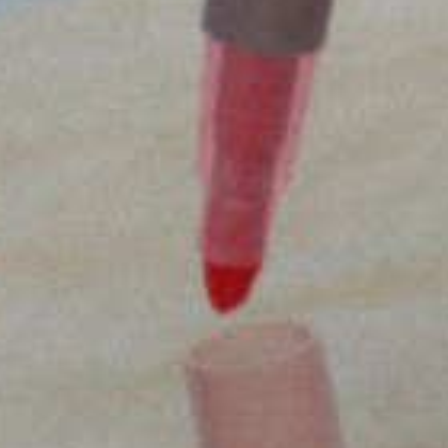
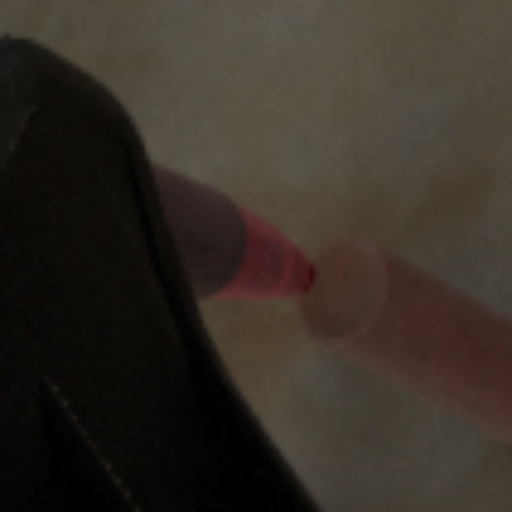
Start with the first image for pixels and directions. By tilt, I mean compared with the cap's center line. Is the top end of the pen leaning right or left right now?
Right

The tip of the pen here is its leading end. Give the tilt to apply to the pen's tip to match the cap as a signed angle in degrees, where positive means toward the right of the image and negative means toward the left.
+18°

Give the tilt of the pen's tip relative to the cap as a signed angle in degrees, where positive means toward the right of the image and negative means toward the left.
-18°

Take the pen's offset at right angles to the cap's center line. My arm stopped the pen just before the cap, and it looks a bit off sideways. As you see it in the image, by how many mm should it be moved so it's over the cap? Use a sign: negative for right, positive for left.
-1.9 mm

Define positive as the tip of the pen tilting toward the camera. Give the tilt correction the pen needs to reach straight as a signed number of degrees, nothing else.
4

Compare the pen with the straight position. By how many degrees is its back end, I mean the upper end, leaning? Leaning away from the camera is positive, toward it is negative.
-4°
